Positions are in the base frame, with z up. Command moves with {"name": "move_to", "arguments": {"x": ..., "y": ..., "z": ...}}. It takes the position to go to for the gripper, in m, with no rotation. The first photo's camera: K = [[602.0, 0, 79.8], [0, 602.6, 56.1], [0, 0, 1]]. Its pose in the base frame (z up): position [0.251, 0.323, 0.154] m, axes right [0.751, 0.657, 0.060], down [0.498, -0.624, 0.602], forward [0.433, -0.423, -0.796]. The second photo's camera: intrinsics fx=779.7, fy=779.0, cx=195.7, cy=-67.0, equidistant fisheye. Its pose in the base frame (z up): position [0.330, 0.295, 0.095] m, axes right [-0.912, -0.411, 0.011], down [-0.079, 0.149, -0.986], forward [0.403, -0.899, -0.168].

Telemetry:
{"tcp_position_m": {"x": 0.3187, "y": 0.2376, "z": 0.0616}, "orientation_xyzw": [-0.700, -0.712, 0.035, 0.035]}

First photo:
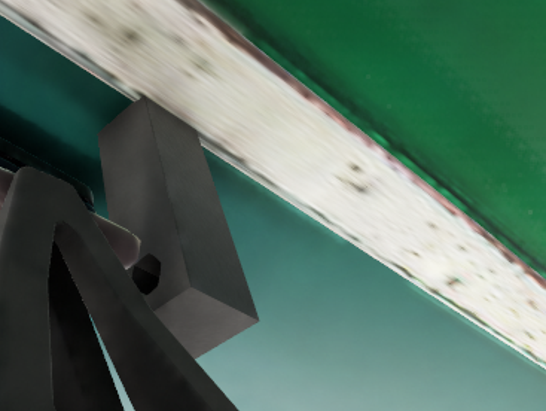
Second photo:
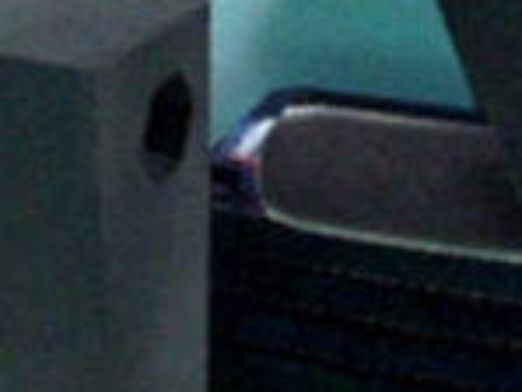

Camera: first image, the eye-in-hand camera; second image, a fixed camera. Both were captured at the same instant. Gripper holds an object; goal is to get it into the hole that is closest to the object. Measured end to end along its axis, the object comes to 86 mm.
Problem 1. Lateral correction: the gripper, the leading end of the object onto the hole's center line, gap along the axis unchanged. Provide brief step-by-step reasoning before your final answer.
Now at {"x": 0.3187, "y": 0.2376, "z": 0.0616}
Move by {"x": 0.0000, "y": -0.0068, "z": -0.0023}
x: 0.3187 + 0.0000 = 0.3187
y: 0.2376 - 0.0068 = 0.2308
z: 0.0616 - 0.0023 = 0.0593
So: {"name": "move_to", "arguments": {"x": 0.3187, "y": 0.2308, "z": 0.0593}}

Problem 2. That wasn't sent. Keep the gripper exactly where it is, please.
{"name": "move_to", "arguments": {"x": 0.3187, "y": 0.2376, "z": 0.0616}}
